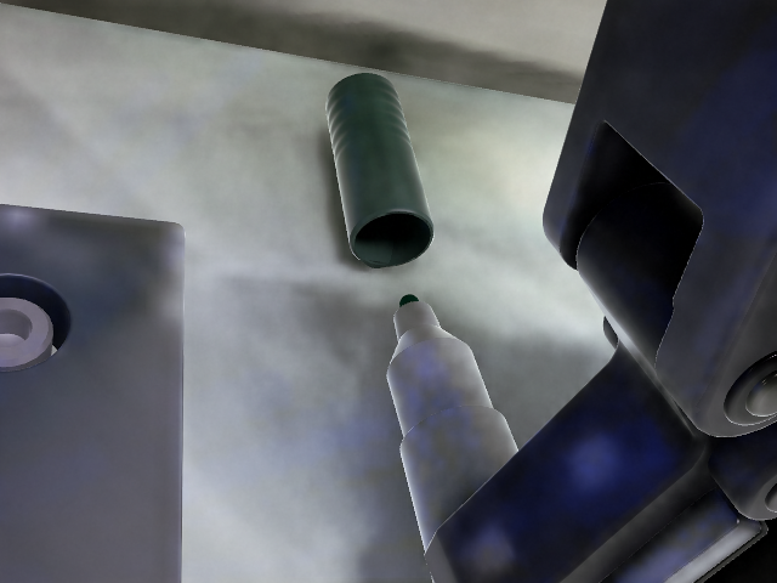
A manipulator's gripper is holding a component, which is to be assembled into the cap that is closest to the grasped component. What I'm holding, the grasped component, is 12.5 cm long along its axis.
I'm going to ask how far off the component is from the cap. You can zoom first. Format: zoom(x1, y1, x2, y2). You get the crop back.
zoom(170, 70, 520, 420)
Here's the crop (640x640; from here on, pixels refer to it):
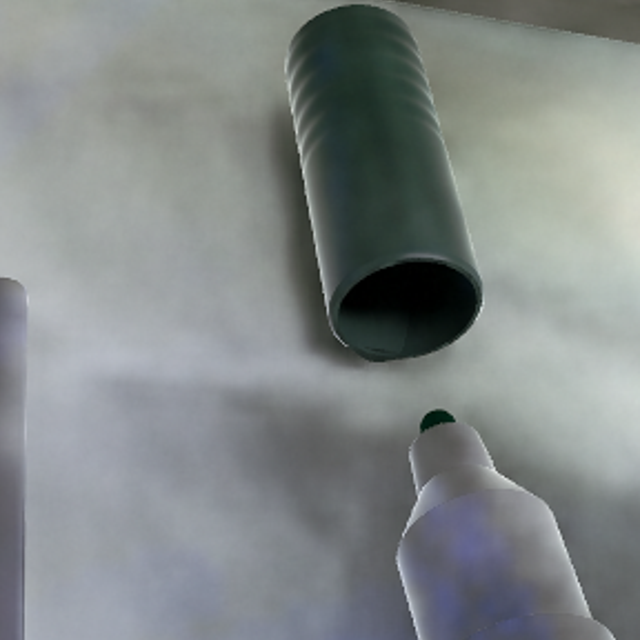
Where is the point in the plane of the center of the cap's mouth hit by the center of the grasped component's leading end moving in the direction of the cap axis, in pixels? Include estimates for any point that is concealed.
(406, 290)
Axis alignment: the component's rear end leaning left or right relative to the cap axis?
right
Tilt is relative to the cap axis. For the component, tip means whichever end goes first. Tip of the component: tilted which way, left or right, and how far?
4.2° to the left
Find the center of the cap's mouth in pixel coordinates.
(407, 310)
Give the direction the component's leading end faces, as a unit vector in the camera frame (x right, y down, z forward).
[-0.22, -0.72, 0.66]
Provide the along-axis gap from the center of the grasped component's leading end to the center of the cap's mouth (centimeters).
1.68 cm
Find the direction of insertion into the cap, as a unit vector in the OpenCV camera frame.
[-0.16, -0.78, 0.60]
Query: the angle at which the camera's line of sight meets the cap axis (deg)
49.5 degrees
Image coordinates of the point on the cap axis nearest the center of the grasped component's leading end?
(435, 434)
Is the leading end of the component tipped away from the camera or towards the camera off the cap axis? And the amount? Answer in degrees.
away, 4.0 degrees
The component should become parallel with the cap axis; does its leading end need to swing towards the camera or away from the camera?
towards
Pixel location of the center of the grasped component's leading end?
(434, 415)
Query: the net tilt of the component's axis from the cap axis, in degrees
5.8 degrees
